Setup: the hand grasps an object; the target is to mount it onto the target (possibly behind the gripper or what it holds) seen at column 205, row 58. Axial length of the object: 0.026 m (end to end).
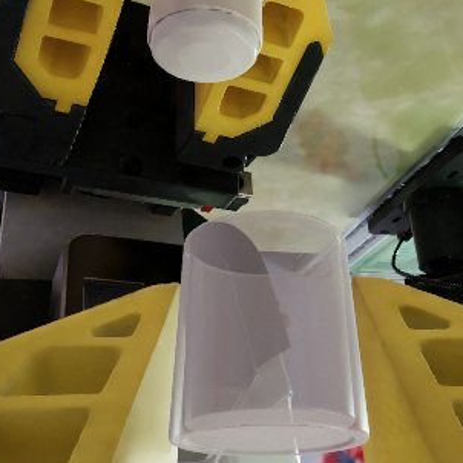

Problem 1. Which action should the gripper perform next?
Swing the object's rear end 5.9° to the far side, pivoting on its leading end. Move the object 10.1 mm left. Then push it straight on.
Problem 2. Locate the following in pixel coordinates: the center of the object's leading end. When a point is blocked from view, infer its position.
(264, 245)
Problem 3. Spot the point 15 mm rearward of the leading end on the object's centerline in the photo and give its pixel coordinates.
(266, 348)
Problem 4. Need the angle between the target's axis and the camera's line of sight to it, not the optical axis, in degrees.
55.2
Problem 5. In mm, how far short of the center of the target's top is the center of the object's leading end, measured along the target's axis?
35.8 mm
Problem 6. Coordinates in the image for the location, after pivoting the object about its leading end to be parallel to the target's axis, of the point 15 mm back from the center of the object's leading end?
(268, 351)
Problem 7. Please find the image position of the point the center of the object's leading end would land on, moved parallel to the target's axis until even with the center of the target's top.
(258, 59)
